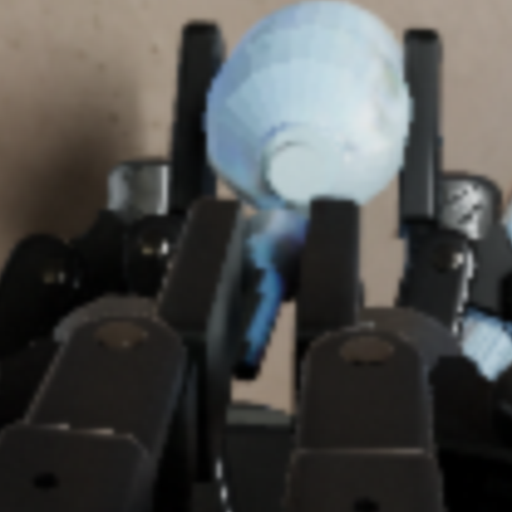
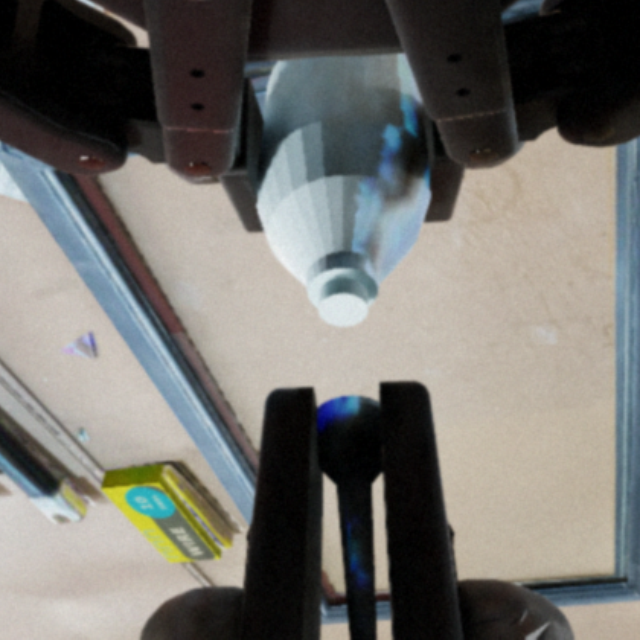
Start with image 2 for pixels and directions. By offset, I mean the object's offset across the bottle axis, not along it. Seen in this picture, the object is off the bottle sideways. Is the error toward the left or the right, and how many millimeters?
Toward the right, 1 mm
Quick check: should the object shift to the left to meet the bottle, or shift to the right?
It should shift to the left.
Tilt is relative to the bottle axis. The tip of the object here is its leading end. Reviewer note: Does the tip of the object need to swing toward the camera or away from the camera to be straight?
The tip needs to swing 6° toward the camera.
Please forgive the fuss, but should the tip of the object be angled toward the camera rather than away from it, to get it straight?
Yes
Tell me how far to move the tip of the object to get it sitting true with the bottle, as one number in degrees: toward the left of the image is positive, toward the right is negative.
-2°
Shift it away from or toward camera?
Away
